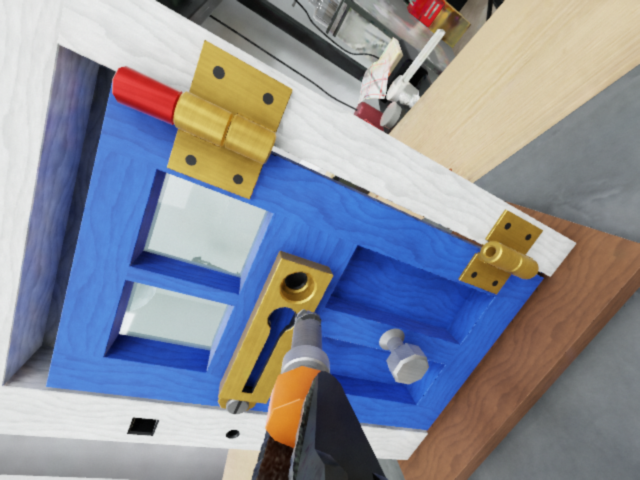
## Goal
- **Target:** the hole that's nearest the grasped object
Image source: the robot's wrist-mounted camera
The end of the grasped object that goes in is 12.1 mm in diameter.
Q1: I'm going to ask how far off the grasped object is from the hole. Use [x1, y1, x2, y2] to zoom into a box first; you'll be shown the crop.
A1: [210, 230, 380, 400]
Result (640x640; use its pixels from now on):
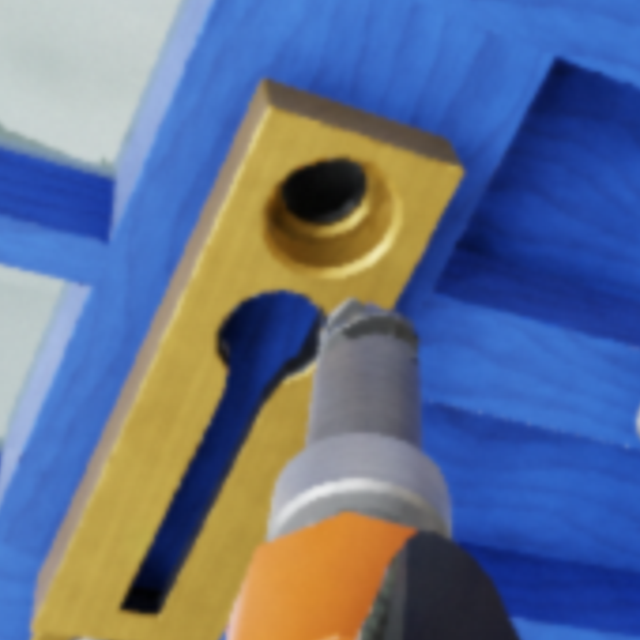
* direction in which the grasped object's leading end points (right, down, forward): [-0.01, -0.34, 0.94]
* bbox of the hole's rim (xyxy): [268, 161, 395, 271]
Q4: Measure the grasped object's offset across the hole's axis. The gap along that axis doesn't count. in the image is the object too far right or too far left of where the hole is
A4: too far right
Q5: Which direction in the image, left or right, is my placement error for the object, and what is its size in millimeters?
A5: Right, 1.6 mm
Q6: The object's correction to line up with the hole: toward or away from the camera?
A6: Toward
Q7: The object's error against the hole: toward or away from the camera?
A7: Away
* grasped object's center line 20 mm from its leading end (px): (365,419)
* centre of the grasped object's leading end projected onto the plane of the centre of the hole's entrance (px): (347,228)
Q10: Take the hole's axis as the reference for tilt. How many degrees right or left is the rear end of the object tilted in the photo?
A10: 10.9° left.
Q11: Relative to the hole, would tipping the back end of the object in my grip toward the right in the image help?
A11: Yes
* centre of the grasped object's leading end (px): (370,309)
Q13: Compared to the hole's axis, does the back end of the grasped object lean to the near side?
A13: yes
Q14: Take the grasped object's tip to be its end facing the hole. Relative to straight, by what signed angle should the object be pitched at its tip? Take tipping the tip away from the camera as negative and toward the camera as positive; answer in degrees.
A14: +5.0°
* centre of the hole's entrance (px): (332,217)
